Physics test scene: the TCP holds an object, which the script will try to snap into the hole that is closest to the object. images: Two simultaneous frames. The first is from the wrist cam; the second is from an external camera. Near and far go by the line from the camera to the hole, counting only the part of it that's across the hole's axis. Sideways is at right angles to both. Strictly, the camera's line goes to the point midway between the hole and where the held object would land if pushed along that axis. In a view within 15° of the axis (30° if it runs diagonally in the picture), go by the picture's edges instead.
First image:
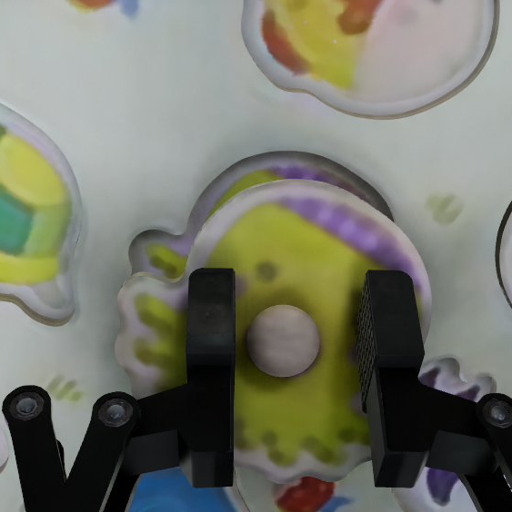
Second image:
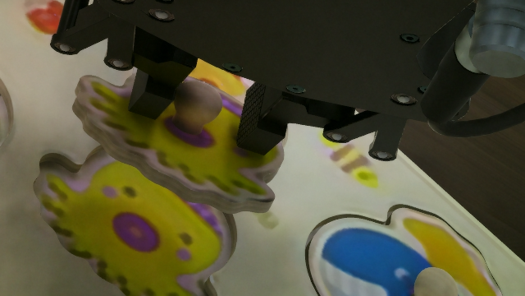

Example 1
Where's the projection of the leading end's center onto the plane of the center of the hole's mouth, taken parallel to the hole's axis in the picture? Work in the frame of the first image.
(262, 272)

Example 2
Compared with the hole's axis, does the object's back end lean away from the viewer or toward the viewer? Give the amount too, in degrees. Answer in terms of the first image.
Toward, 14°

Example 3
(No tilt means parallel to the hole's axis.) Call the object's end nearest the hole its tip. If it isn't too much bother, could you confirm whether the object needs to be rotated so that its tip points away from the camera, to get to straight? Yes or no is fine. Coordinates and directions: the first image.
No

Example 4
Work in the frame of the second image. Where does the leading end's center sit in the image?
(181, 141)

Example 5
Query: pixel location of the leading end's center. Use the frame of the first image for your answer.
(277, 338)

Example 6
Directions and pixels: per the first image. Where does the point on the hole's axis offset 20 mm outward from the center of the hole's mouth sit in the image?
(279, 329)

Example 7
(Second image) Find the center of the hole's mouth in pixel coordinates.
(140, 220)

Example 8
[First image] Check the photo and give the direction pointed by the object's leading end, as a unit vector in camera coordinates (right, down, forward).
[-0.05, -0.20, 0.98]

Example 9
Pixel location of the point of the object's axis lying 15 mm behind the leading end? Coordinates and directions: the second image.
(203, 94)

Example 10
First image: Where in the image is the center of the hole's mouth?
(269, 285)

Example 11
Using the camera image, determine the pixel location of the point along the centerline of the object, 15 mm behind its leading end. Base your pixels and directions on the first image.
(282, 363)

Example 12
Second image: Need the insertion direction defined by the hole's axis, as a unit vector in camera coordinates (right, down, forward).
[-0.45, 0.64, 0.63]

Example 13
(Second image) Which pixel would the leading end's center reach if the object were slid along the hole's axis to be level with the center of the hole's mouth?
(136, 210)

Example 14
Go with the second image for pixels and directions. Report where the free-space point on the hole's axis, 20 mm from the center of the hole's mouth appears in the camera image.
(171, 174)

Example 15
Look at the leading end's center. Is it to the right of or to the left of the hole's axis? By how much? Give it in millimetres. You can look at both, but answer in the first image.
Left, 1 mm

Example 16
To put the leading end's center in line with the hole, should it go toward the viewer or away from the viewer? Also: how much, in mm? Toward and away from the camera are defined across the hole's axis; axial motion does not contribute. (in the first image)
Away, 3 mm

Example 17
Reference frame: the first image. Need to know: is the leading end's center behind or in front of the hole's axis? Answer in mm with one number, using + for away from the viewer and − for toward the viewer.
-3

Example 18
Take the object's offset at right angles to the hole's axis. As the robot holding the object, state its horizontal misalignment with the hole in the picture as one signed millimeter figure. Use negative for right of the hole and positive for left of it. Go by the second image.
+3 mm

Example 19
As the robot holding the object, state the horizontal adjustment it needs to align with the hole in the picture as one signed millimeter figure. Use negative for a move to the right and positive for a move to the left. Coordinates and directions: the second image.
-3 mm

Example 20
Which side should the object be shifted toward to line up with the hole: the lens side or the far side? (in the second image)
the lens side

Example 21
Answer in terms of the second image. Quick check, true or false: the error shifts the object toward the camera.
False
